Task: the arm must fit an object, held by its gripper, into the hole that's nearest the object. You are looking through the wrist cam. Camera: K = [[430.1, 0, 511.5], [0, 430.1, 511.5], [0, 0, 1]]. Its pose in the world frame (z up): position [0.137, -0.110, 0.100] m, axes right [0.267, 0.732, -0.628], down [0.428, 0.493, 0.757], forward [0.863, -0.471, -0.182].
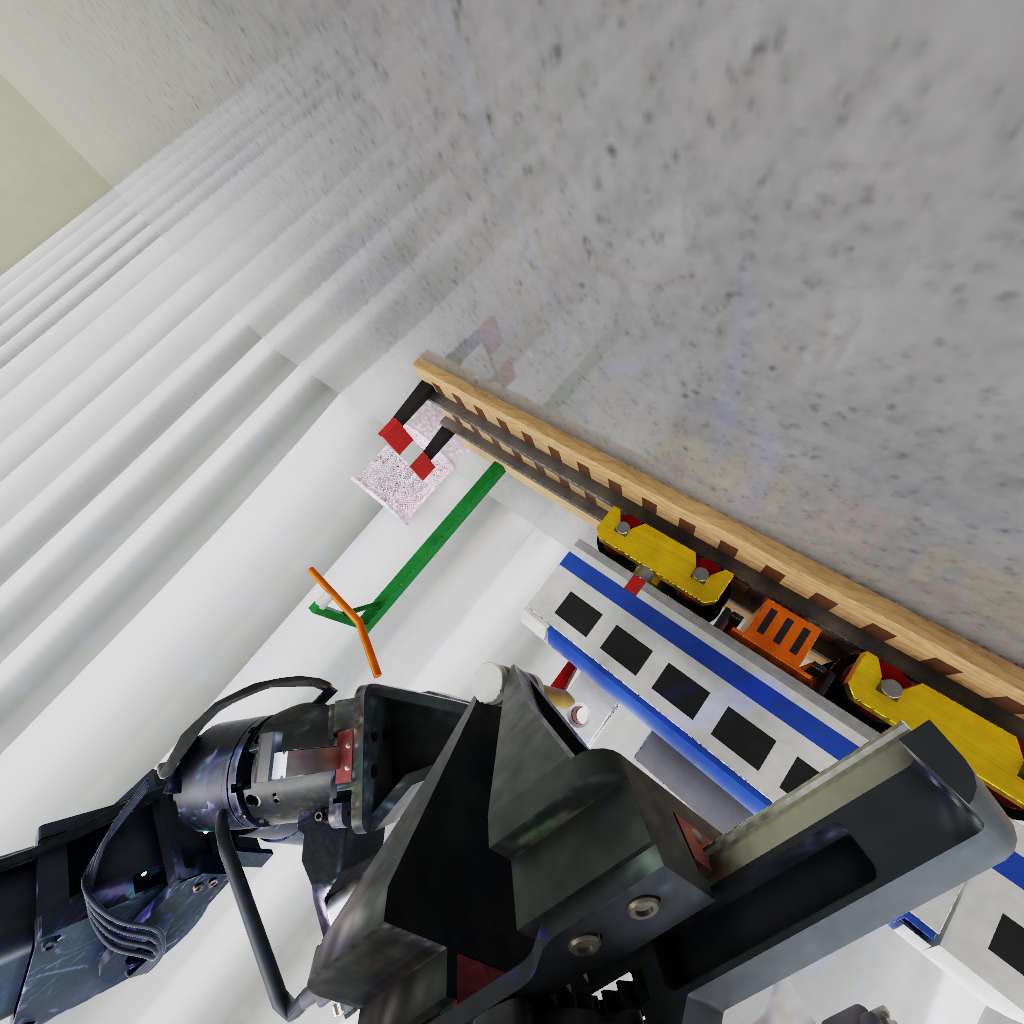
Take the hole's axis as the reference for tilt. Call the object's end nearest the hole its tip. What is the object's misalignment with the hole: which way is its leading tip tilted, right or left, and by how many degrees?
Right, 21 degrees
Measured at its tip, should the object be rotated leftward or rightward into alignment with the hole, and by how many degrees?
Leftward, 21°
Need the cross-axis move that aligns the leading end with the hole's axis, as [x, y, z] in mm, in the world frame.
[-0.1, 3.7, 3.4]
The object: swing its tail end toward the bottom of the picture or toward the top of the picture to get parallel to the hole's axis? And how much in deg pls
down, 3°
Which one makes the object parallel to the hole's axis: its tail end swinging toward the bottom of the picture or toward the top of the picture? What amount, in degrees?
down, 3°
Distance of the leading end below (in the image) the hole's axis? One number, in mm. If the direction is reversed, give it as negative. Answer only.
-5.0
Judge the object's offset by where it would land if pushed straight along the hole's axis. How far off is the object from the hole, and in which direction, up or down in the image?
5.0 mm up
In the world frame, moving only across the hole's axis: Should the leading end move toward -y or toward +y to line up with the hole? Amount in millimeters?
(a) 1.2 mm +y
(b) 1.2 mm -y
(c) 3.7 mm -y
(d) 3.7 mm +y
d
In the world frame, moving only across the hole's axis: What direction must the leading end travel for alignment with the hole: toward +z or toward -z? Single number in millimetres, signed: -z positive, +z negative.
-3.4
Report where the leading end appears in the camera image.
(571, 701)
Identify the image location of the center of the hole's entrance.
(578, 715)
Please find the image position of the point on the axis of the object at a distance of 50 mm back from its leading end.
(508, 687)
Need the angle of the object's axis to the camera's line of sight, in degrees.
29°
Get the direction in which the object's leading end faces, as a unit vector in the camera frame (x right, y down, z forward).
[0.58, 0.42, 0.70]
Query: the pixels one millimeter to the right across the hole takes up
2.0
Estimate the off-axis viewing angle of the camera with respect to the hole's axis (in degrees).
7°
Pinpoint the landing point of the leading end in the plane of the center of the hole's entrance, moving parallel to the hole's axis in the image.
(576, 703)
